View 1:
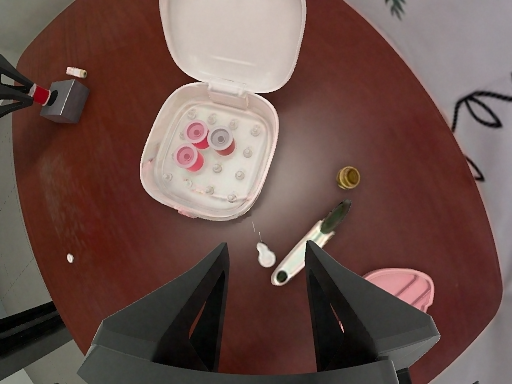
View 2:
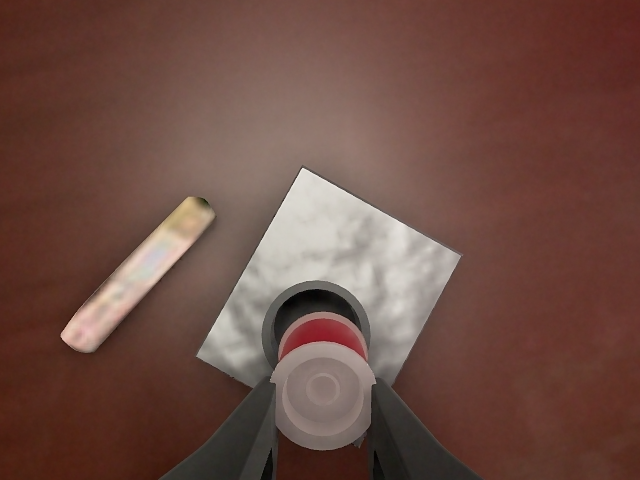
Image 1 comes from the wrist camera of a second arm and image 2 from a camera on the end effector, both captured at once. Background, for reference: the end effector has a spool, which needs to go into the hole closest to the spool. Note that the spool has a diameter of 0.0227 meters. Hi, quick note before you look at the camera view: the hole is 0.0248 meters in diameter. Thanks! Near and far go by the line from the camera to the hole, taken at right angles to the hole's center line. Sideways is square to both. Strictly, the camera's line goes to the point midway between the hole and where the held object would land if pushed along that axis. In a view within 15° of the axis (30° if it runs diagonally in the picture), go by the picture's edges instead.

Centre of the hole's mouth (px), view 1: (52, 98)
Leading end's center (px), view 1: (46, 98)
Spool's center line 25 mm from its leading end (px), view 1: (32, 92)
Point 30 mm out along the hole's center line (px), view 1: (37, 89)
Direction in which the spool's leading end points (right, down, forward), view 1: [0.20, 0.07, 0.98]
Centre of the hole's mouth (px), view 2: (316, 335)
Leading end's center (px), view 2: (323, 354)
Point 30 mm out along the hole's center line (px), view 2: (319, 353)
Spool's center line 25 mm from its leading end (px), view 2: (322, 392)
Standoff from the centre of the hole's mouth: 8 mm
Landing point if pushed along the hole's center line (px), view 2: (322, 349)
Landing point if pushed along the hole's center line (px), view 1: (50, 100)
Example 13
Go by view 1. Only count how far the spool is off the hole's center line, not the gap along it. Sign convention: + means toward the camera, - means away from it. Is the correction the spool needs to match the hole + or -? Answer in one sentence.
The correction is +.
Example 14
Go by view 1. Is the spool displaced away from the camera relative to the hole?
Yes
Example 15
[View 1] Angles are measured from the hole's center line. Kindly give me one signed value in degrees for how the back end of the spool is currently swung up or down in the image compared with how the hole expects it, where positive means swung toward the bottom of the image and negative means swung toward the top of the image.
+4°
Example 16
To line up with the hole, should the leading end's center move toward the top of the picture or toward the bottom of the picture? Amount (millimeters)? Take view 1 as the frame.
Up, 4 mm
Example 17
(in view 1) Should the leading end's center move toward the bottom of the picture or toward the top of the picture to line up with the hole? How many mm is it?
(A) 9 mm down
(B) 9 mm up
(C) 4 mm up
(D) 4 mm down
C
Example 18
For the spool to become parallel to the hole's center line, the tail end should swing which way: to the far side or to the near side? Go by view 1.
Near side
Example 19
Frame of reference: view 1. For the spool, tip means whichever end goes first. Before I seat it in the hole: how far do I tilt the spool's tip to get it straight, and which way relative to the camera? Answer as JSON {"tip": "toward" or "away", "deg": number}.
{"tip": "away", "deg": 7}
